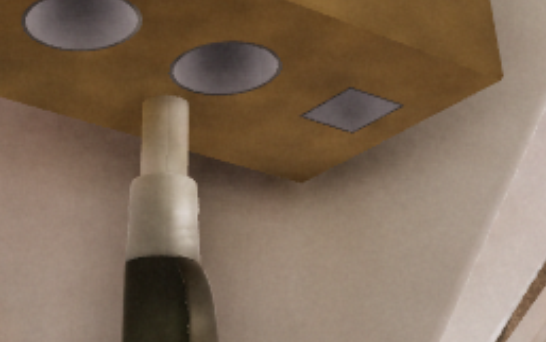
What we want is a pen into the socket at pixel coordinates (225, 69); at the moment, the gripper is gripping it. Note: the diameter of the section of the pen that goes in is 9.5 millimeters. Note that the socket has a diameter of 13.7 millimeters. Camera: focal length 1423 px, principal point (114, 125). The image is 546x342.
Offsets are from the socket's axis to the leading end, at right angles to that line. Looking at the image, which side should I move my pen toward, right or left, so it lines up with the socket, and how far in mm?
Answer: Right, 8.2 mm
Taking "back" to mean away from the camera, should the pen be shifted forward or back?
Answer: forward
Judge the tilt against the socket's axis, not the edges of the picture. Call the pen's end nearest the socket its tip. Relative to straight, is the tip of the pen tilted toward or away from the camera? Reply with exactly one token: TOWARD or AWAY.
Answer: TOWARD
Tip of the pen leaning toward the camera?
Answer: Yes
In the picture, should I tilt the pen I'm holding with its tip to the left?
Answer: Yes
